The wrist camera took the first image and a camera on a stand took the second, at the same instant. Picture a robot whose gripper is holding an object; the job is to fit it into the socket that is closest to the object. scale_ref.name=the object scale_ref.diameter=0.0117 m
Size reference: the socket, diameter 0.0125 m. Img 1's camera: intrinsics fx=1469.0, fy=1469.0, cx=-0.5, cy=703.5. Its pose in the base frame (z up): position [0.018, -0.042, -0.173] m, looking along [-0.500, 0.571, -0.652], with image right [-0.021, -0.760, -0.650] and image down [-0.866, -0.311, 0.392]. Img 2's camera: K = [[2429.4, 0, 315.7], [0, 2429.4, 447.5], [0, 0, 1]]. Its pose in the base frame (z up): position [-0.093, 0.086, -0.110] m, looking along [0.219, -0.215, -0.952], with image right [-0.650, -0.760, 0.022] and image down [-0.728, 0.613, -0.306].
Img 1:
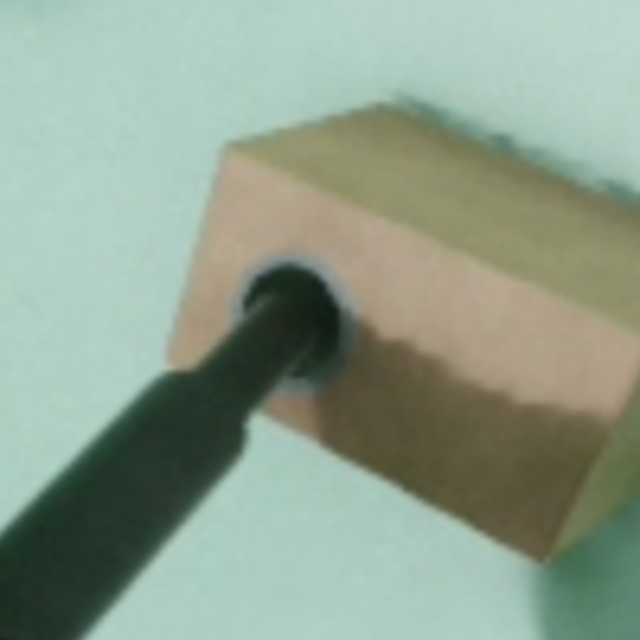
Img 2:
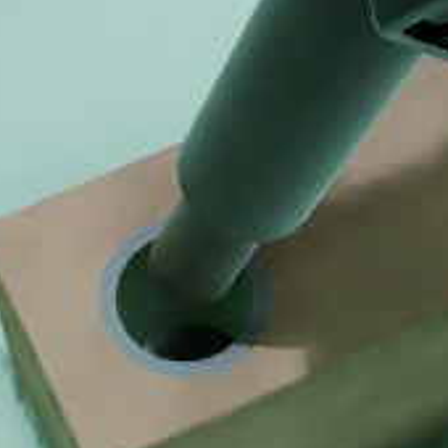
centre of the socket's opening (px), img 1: (290, 322)
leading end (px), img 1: (286, 323)
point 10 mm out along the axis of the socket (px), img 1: (241, 343)
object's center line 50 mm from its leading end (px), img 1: (58, 567)
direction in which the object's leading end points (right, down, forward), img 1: [0.52, -0.58, 0.63]
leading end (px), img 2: (189, 267)
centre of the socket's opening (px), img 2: (185, 296)
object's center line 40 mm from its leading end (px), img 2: (299, 92)
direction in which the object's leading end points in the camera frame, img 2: [-0.25, 0.25, 0.93]
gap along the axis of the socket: 3.3 mm
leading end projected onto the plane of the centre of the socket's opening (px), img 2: (190, 281)
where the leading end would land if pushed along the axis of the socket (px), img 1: (301, 316)
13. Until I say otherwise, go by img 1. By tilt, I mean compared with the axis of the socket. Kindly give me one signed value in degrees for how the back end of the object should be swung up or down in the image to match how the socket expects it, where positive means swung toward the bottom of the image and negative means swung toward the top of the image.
-13°
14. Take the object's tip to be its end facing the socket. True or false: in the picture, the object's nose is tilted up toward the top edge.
True
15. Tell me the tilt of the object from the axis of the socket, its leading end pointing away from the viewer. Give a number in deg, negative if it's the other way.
2
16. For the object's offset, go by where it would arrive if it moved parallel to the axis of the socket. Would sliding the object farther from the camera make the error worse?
No
